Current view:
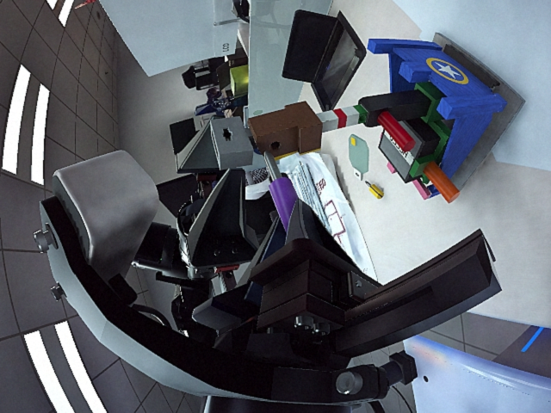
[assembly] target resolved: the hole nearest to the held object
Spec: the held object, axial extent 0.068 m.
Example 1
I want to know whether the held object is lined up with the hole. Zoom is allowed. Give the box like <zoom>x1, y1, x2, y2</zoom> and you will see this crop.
<zoom>210, 100, 310, 200</zoom>
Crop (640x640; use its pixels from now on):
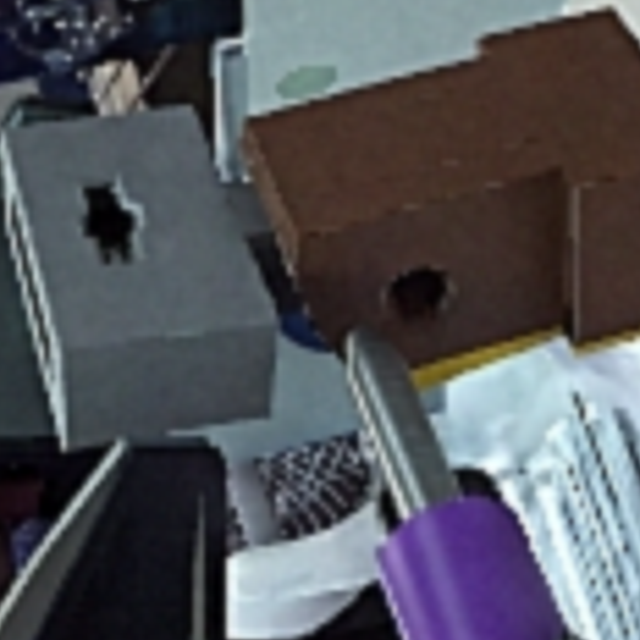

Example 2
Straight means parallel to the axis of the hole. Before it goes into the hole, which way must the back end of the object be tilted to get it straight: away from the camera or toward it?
The back end must be tilted 4° toward the camera.

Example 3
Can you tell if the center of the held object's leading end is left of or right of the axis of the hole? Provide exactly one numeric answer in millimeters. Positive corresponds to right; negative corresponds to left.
-8.0

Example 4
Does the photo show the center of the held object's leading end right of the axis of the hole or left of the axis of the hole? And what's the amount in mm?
8.0 mm left
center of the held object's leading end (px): (360, 336)
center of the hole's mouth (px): (417, 296)
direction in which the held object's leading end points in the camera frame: [-0.32, -0.83, 0.46]
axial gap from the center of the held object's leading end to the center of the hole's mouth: 4.2 mm
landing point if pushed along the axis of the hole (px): (349, 312)
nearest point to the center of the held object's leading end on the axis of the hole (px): (429, 319)
